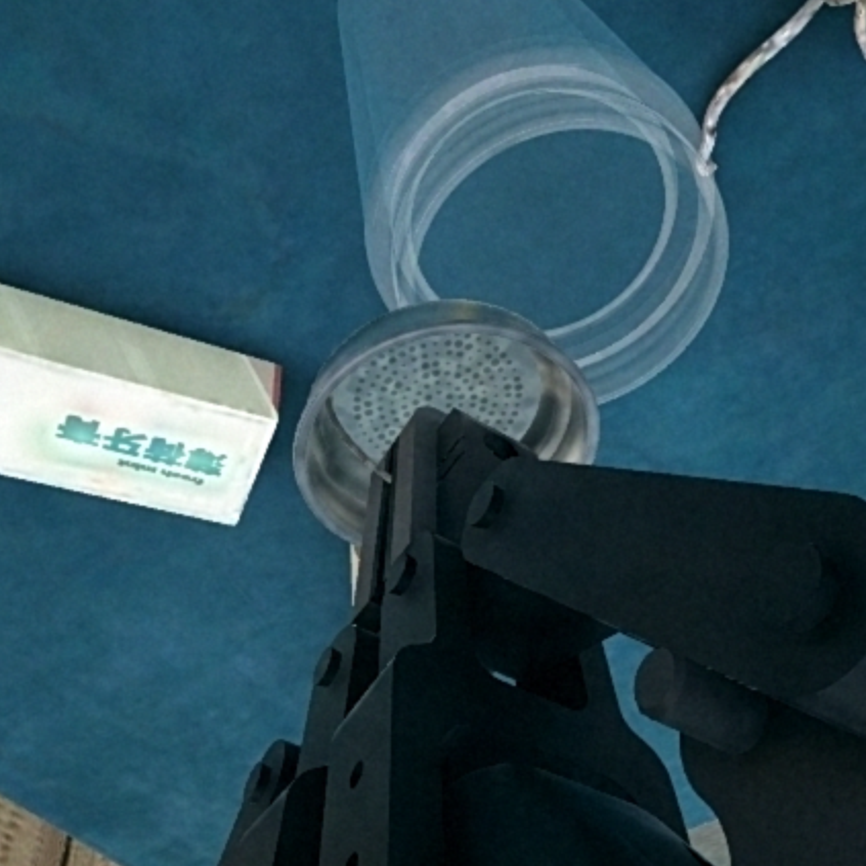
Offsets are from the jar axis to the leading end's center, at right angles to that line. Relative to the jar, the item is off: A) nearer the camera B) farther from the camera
B
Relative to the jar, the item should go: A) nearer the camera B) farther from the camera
A
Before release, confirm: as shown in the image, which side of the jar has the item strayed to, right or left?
Left
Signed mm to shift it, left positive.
-28.2 mm
